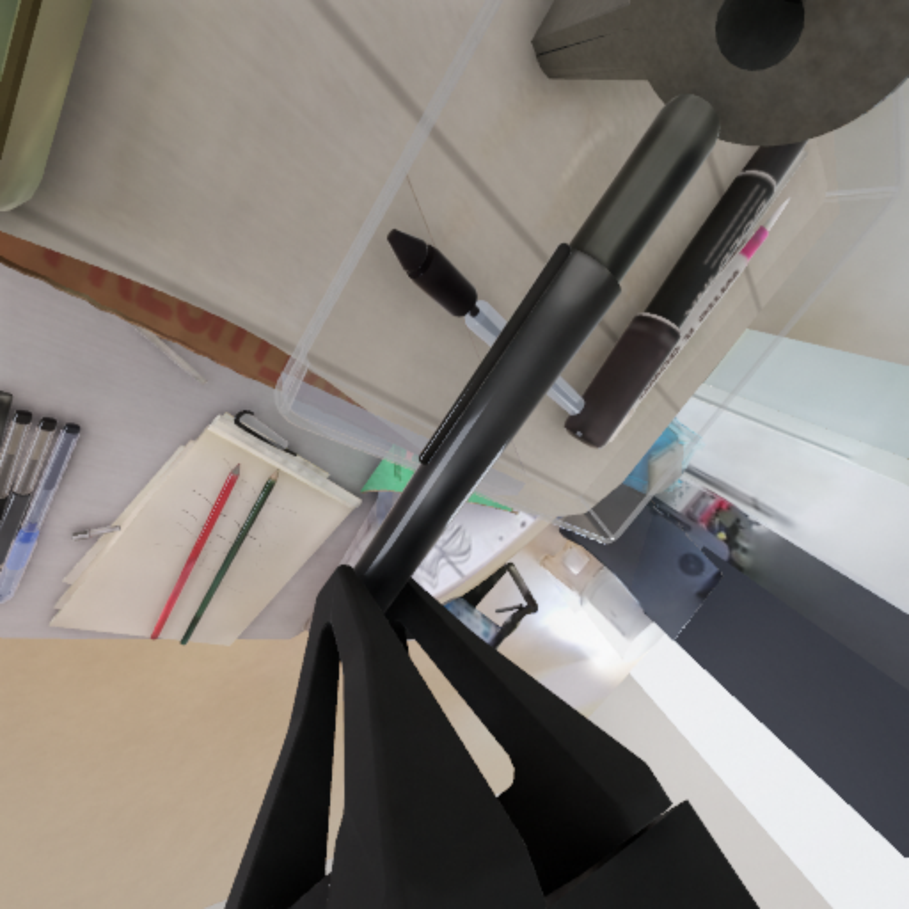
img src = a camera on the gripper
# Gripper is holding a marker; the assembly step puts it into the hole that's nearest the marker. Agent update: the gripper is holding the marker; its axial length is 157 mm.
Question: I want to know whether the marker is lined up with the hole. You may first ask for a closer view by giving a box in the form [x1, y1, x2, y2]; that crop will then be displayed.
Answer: [499, 0, 909, 410]
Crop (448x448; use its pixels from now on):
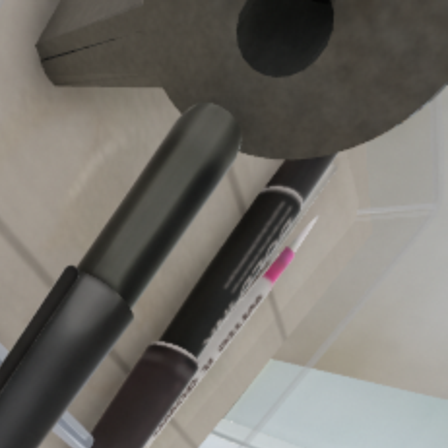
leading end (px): [215, 126]
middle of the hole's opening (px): [281, 29]
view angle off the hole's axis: 48 degrees
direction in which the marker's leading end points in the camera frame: [0.54, -0.79, -0.29]
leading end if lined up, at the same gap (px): [238, 93]
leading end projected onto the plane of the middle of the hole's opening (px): [253, 70]

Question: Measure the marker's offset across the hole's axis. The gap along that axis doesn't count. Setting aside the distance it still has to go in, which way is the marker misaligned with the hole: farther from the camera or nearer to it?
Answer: Farther

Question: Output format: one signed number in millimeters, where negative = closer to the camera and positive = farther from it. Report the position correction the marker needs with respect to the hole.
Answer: -7.2

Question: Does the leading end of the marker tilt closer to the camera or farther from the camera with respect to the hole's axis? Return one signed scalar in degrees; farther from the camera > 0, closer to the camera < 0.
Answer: -5

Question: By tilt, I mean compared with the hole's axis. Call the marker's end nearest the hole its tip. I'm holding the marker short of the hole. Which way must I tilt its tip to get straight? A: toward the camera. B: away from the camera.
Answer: B
